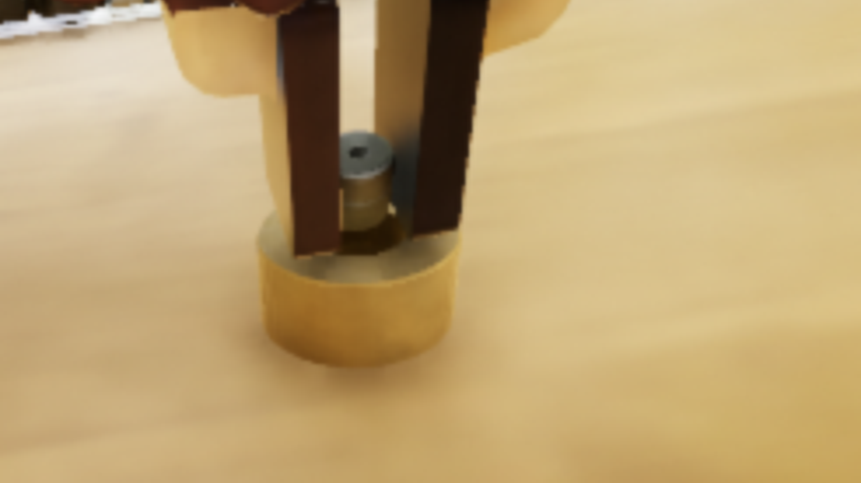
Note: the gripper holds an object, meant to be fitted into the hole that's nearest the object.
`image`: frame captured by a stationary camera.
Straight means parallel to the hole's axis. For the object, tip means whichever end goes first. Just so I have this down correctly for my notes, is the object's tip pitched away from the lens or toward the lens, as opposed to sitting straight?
Away
